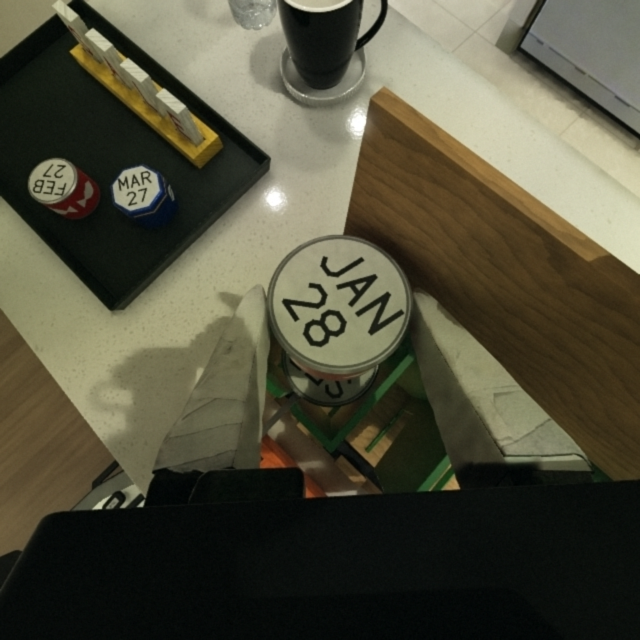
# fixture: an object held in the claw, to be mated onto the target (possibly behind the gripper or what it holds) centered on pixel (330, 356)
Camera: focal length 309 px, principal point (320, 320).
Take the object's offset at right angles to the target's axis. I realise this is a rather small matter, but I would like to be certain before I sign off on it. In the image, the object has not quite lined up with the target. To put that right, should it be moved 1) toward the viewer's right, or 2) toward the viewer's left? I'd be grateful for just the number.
2
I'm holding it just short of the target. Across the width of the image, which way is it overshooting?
To the right.
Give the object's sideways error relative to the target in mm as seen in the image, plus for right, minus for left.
+3 mm
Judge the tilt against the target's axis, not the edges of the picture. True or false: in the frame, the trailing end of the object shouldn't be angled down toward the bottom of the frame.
False
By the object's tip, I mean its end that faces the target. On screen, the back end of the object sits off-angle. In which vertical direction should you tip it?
Down
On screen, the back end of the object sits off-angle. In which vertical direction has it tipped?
Up
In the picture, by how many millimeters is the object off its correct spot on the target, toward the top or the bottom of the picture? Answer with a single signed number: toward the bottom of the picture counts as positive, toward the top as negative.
-14 mm
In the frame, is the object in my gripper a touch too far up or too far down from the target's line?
up
